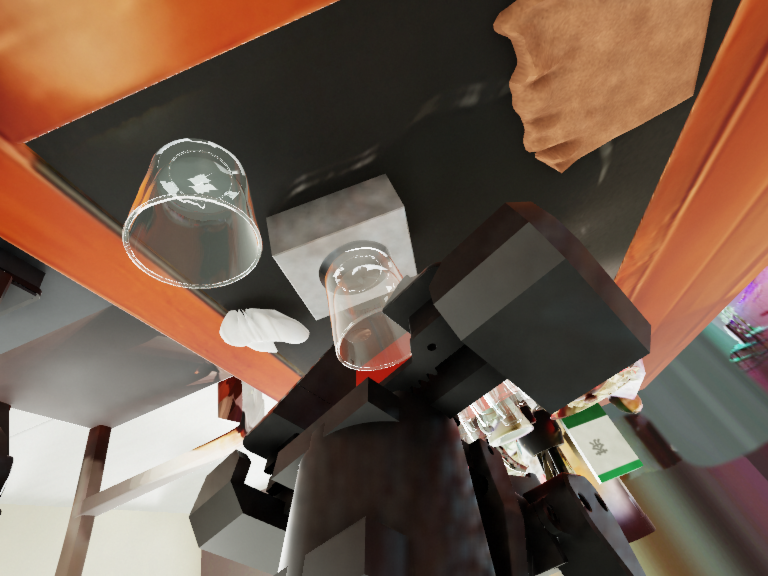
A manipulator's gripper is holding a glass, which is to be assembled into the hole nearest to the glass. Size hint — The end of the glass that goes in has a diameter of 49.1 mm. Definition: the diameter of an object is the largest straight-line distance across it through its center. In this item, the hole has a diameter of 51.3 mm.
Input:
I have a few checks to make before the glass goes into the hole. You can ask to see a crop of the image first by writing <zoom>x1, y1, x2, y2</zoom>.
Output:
<zoom>250, 200, 440, 390</zoom>
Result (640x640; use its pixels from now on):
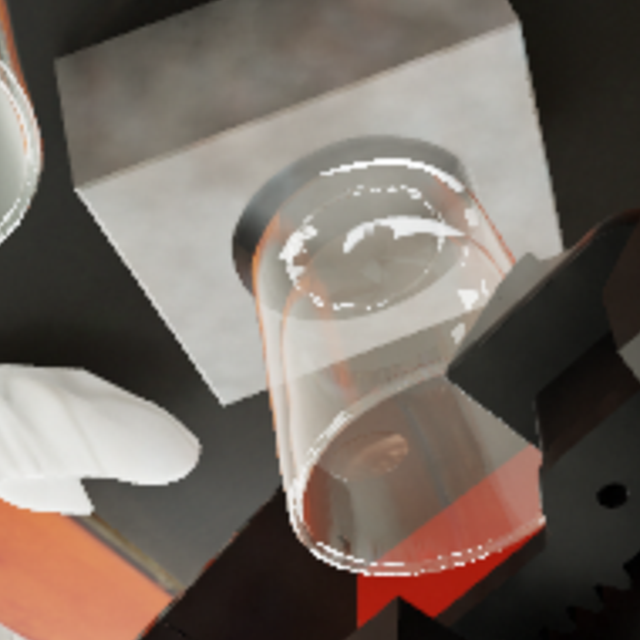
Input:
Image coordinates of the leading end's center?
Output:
(365, 247)
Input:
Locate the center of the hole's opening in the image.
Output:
(358, 234)
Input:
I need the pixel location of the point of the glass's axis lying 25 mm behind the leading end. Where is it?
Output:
(400, 335)
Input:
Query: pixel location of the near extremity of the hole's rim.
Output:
(325, 145)
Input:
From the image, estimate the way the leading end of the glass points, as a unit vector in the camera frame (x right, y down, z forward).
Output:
[-0.31, -0.67, 0.67]
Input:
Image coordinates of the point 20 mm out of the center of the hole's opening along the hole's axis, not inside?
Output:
(384, 308)
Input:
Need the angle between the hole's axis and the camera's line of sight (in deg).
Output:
48°
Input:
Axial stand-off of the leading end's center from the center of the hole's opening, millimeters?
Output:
4 mm
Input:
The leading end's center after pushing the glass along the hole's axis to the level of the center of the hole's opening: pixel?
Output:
(360, 232)
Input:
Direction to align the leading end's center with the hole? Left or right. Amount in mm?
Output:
Left, 1 mm
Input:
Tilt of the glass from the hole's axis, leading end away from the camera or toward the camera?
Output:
Away
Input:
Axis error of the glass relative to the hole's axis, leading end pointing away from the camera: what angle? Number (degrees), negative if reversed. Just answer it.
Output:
5
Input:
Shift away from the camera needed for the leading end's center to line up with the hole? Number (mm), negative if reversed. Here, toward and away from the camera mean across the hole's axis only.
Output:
0
